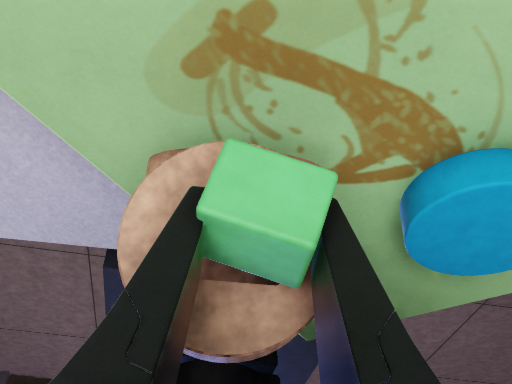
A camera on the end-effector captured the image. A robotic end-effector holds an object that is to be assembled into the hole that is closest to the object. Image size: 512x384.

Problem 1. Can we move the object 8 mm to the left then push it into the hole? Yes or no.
No. Swing the object's rear end 8° toward the bottom of the picture, pivoting on its leading end. Roll it 15° anticlockwise, as seen from its rear end. Then make that move, and slide it straight in.
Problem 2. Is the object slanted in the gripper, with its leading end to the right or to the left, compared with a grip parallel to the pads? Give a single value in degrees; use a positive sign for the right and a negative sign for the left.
0
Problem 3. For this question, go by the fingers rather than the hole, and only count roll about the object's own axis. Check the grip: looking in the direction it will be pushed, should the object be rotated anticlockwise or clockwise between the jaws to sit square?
It should be rotated anticlockwise between the jaws.
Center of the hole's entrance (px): [229, 242]
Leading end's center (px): [260, 239]
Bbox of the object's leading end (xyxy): [196, 190, 320, 291]
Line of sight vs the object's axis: 24°
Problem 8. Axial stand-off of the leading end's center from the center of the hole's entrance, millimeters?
Unclear from nearly end-on: probably 0 to 8 mm. A look from the side would settle it.
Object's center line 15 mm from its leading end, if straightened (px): [264, 222]
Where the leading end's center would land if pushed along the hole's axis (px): [259, 241]
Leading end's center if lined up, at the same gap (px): [229, 239]
